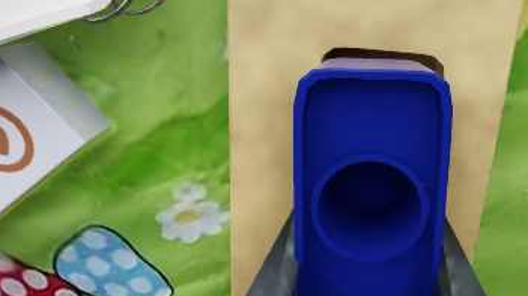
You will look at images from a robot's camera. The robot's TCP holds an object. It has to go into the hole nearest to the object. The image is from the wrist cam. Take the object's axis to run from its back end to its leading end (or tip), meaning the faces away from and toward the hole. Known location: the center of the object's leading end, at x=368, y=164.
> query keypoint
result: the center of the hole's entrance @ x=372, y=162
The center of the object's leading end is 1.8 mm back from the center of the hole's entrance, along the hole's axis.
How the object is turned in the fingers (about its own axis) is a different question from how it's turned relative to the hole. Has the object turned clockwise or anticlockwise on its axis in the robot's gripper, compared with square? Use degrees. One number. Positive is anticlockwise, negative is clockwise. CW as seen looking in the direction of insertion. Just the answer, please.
1

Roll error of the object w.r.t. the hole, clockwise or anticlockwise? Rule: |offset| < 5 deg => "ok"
ok

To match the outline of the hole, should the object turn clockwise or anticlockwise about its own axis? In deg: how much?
3 deg clockwise
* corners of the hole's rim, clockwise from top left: x=318, y=44, x=450, y=56, x=418, y=262, x=307, y=253

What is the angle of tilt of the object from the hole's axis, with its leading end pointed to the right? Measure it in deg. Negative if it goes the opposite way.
0

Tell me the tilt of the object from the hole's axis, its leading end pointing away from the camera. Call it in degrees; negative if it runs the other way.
4

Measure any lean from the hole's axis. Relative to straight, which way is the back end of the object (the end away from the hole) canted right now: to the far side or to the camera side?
Camera side
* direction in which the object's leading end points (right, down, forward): [0.01, -0.28, 0.96]
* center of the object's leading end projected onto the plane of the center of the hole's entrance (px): x=368, y=161
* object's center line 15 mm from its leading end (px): x=369, y=191
